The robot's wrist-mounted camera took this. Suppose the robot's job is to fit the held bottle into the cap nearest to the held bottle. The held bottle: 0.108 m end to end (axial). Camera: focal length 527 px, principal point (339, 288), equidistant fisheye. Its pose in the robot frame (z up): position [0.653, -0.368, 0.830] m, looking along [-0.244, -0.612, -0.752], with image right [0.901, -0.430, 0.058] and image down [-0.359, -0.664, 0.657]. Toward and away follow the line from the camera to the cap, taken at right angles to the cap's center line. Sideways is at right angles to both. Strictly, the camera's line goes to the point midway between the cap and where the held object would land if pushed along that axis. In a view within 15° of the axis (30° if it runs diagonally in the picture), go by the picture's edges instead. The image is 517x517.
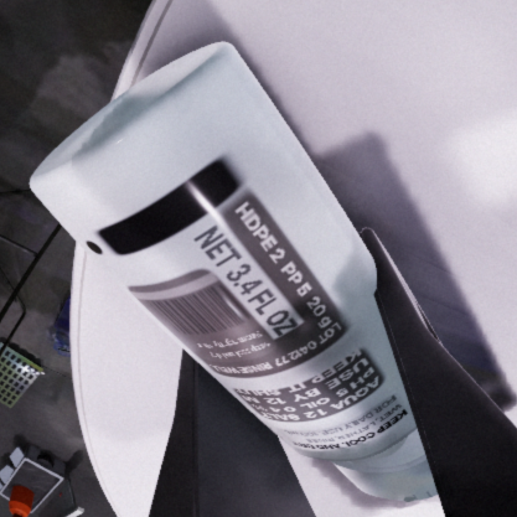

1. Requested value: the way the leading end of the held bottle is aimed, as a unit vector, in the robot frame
[0.02, -1.00, -0.02]

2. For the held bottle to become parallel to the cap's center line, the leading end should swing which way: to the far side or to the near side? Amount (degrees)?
near side, 1°

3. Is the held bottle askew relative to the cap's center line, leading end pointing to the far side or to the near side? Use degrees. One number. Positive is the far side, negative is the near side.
1

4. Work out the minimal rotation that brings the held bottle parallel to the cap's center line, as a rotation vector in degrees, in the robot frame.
[-1, 0, -1]

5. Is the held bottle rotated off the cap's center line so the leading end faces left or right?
right

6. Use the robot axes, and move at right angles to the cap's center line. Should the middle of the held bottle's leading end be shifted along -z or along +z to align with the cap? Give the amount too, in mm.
-z, 0.6 mm
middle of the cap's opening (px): (397, 424)
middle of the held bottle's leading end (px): (381, 430)
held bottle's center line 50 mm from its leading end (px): (291, 324)
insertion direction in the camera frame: [0.43, 0.67, 0.61]
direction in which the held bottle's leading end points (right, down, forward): [0.45, 0.64, 0.62]

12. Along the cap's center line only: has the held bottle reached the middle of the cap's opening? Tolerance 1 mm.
yes
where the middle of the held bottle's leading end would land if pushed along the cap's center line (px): (381, 430)
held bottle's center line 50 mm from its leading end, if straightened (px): (295, 319)
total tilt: 2°
